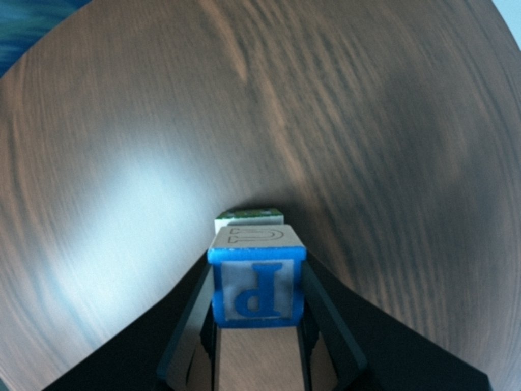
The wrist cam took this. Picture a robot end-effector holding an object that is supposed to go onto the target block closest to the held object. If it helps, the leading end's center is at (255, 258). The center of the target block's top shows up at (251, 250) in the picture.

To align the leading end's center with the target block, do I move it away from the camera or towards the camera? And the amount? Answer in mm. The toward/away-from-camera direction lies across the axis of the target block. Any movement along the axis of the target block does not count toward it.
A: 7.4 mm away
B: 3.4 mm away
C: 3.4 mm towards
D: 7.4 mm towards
C
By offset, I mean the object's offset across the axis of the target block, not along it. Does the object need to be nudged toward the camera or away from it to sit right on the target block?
Toward it
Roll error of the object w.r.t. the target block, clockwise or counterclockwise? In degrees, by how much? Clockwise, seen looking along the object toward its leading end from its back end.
clockwise, 2.7°
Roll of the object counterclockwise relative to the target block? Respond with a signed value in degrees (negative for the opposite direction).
-2.7
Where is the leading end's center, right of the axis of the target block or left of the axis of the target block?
right
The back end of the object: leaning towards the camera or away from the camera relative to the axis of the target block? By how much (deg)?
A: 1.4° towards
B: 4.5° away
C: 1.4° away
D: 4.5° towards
B
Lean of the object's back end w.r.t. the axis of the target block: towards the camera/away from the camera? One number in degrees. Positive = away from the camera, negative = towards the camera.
+4.5
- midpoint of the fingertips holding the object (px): (256, 259)
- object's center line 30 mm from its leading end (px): (257, 292)
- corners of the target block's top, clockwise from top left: (214, 217), (283, 213), (286, 279), (220, 283)
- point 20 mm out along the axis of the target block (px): (251, 263)
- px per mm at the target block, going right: 2.3
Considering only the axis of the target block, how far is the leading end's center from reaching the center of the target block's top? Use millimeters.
Hard to tell when looking along the axis: roughly 0 to 12 mm. A side view would help.
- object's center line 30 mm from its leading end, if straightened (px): (258, 285)
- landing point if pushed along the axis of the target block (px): (255, 257)
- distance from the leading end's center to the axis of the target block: 3.8 mm
